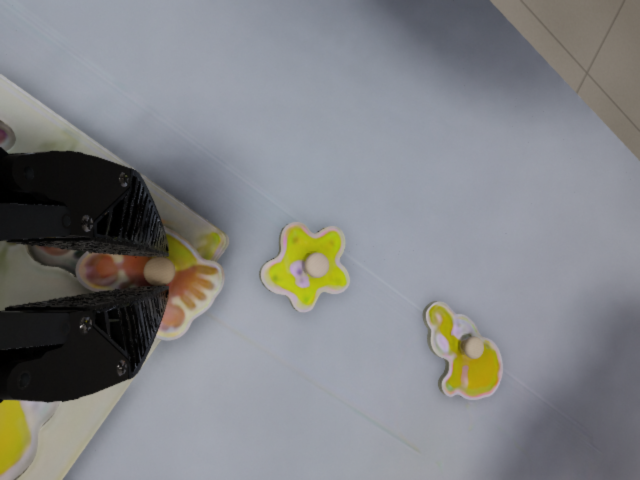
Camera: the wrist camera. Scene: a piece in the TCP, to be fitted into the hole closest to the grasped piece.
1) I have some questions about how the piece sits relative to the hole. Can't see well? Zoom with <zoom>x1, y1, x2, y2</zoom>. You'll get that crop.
<zoom>0, 90, 390, 480</zoom>
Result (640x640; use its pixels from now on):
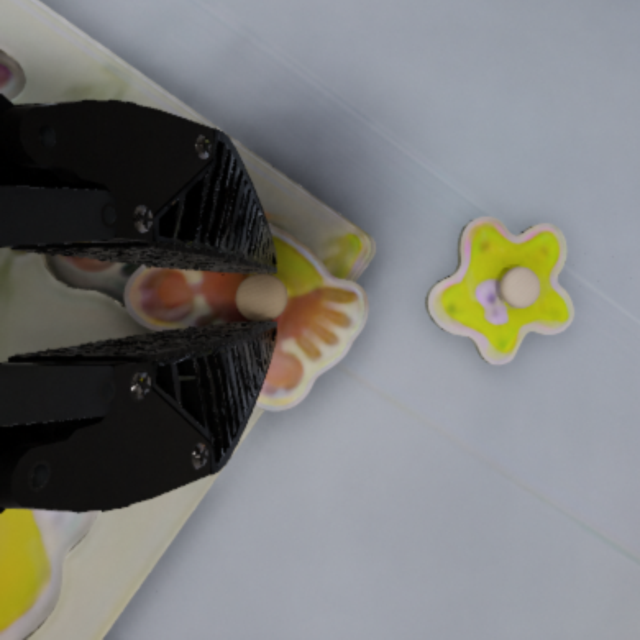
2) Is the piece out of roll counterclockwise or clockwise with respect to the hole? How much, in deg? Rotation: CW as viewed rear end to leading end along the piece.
2 deg clockwise
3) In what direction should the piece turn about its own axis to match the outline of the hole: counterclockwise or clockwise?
Counterclockwise
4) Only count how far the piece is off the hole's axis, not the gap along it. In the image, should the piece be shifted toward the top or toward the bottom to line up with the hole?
Toward the top
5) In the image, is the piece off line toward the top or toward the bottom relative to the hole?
Toward the bottom
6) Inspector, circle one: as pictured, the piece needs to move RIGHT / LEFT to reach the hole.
Left
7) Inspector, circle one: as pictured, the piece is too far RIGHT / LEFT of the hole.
Right
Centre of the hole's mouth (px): (177, 255)
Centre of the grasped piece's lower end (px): (252, 301)
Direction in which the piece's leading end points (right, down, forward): [-0.36, 0.05, 0.93]
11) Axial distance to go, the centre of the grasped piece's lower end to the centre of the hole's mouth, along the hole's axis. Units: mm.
Hard to tell when looking along the axis: about 0 to 23 mm. A look from the side would settle it.
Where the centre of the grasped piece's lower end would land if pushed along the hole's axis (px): (252, 301)
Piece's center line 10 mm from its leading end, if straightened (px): (253, 302)
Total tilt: 0 deg
